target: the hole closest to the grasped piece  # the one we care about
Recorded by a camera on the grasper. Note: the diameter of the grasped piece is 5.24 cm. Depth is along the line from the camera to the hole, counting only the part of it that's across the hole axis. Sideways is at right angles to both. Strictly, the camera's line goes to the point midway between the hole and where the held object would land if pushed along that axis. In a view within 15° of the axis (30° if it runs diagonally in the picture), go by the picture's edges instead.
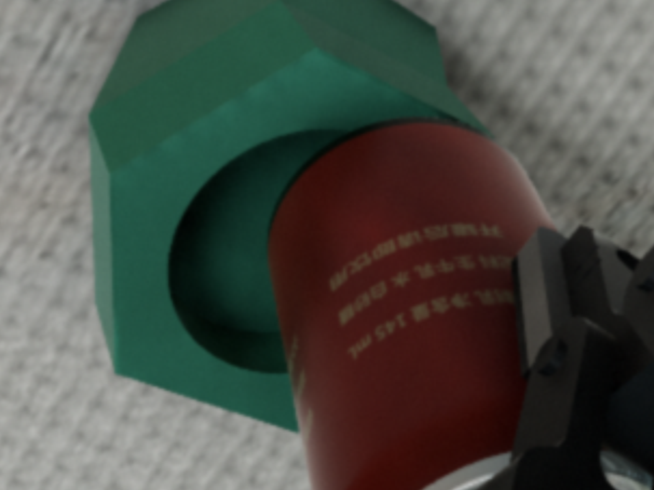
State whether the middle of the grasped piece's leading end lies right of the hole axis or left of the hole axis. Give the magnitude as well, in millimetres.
Right, 18 mm
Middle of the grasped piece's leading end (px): [402, 235]
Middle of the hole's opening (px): [307, 256]
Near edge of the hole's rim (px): [239, 154]
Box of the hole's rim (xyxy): [167, 129, 438, 373]
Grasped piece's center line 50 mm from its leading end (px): [464, 409]
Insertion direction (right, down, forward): [-0.32, -0.45, 0.83]
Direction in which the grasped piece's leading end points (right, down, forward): [-0.17, -0.52, 0.84]
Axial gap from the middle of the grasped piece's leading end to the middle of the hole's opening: 6 mm
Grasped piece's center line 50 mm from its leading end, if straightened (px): [510, 389]
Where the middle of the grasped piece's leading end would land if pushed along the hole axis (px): [392, 220]
